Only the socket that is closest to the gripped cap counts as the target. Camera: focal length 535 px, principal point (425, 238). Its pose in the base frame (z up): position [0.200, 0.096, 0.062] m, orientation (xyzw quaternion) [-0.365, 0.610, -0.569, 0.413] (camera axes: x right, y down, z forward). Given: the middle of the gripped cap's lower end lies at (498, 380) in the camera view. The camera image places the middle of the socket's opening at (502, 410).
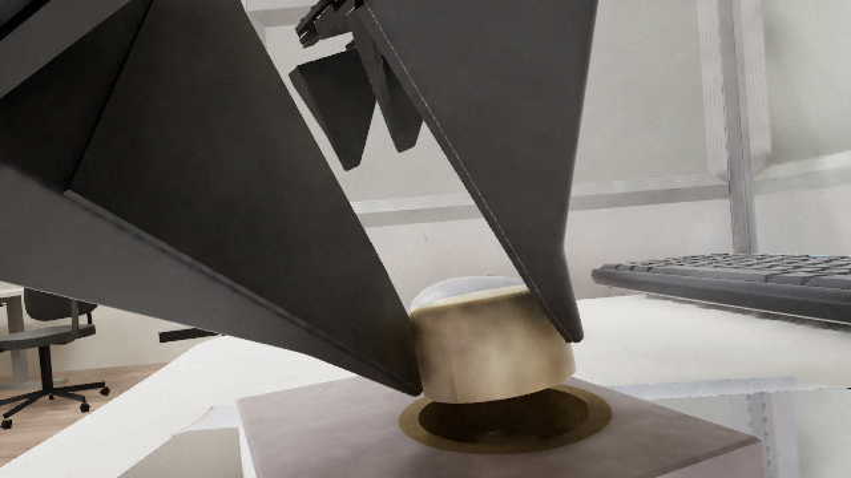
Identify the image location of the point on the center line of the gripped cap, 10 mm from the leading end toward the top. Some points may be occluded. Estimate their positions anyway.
(488, 329)

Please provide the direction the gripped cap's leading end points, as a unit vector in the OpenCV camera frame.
[0.18, 0.98, -0.06]

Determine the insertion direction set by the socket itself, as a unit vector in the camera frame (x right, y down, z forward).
[0.09, 1.00, 0.01]

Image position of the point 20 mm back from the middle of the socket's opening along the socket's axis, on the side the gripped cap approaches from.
(493, 309)

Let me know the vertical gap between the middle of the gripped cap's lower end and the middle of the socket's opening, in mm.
6.2

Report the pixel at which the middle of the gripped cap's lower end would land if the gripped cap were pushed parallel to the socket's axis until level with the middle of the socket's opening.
(501, 411)

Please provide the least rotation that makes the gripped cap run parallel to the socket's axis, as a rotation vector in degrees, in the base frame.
[4, -6, 0]

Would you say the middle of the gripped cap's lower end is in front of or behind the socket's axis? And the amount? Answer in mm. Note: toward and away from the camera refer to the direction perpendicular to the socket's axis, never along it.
0.6 mm in front

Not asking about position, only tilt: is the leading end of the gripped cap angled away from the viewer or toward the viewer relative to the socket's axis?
Toward

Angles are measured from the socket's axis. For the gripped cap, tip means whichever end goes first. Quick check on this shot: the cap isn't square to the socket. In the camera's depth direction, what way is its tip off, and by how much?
Toward the camera, 3.5°

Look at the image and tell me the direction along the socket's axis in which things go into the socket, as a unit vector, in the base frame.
[0.00, 0.00, -1.00]

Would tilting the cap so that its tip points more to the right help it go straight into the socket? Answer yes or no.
no

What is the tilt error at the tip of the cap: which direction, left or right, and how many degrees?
Right, 6.0°

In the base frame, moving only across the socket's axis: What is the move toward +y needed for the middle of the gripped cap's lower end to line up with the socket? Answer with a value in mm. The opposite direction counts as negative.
-0.4
